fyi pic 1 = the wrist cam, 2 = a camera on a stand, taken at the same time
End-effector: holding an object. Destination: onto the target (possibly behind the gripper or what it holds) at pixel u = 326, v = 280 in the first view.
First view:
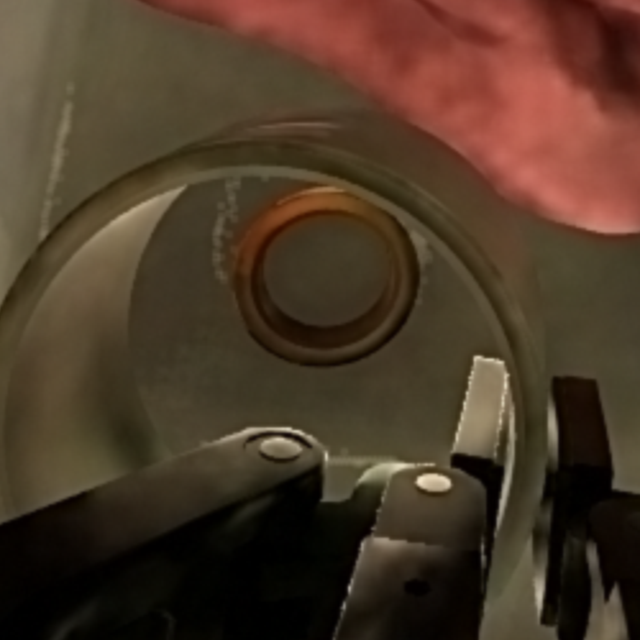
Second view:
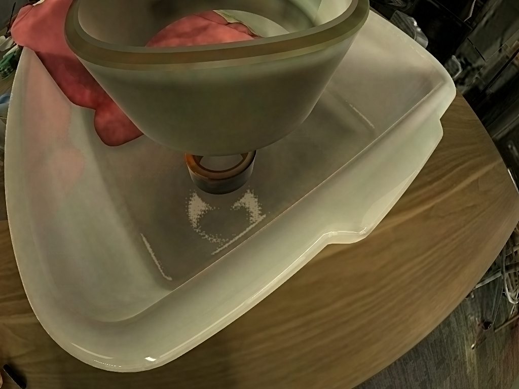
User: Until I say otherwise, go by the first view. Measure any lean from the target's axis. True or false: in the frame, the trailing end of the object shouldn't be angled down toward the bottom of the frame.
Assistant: True
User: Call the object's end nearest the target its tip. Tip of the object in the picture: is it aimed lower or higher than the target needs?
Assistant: higher
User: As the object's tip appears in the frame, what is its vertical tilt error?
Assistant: Tip tilted up
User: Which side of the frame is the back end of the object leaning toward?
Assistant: Left
